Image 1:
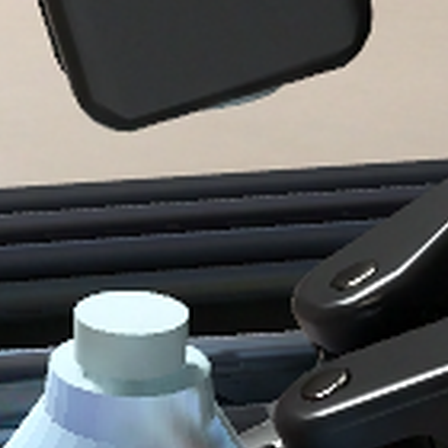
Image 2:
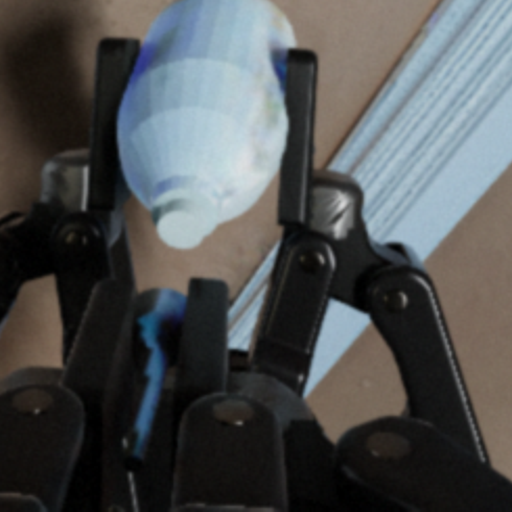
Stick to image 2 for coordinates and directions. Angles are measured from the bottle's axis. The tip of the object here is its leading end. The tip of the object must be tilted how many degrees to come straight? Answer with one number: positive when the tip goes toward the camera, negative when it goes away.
+8°
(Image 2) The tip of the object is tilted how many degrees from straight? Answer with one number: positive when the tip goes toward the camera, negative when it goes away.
-8°
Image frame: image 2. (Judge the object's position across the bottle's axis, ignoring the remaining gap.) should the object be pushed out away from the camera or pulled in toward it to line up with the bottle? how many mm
pulled in toward the camera, 4 mm
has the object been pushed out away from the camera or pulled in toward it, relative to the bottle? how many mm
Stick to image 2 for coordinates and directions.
pushed out away from the camera, 4 mm
